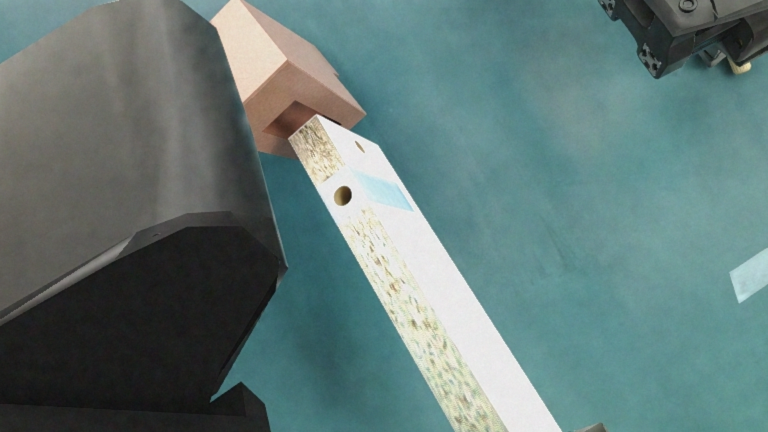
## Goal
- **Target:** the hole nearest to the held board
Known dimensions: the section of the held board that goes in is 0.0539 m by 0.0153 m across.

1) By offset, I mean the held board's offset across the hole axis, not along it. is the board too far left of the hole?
no

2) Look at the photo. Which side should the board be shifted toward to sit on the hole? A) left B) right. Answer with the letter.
A

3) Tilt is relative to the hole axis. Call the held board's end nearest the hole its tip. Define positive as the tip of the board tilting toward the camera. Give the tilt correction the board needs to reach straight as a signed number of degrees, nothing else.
11

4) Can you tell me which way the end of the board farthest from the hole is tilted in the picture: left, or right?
Left

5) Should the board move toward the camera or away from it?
toward

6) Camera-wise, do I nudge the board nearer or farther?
nearer

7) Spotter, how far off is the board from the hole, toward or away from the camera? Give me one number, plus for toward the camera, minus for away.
-3 mm

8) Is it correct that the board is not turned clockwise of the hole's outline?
Yes
